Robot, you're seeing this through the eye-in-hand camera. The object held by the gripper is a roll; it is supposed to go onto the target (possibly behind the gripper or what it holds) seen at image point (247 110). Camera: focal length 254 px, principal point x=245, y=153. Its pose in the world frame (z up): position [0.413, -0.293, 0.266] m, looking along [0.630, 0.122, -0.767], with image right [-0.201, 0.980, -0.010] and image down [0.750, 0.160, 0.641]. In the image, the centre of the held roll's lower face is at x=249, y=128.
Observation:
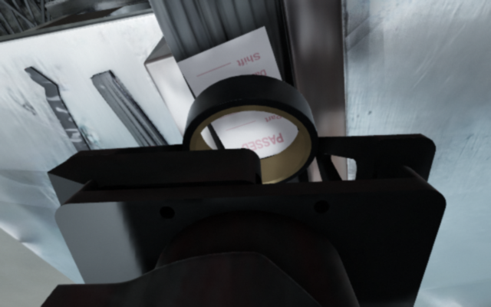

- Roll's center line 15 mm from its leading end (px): x=250, y=144
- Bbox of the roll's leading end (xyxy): [187, 74, 311, 166]
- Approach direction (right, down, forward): [0.01, -0.64, 0.77]
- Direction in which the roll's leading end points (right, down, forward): [-0.01, -0.75, 0.66]
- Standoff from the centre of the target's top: 7.1 mm
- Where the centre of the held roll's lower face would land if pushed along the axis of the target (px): x=249, y=123
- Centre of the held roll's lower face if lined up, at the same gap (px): x=247, y=115
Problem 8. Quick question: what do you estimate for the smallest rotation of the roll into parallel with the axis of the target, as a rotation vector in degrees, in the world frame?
[3, -8, 0]
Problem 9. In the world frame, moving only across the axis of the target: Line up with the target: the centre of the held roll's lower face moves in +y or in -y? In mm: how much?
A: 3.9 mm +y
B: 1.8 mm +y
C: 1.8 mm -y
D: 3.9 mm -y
D
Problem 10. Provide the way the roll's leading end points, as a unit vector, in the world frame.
[-0.15, -0.05, -0.99]
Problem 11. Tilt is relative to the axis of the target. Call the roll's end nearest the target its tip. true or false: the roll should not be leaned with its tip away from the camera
false
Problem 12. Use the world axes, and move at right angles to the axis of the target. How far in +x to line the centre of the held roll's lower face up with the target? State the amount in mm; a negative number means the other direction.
-9.9
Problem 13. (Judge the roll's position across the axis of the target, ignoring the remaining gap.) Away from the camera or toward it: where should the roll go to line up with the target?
Toward it
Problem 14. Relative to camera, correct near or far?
Near
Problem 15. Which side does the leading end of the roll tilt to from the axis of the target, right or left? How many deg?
Left, 1 degree
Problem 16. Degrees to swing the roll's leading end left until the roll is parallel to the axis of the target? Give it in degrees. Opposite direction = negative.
-1
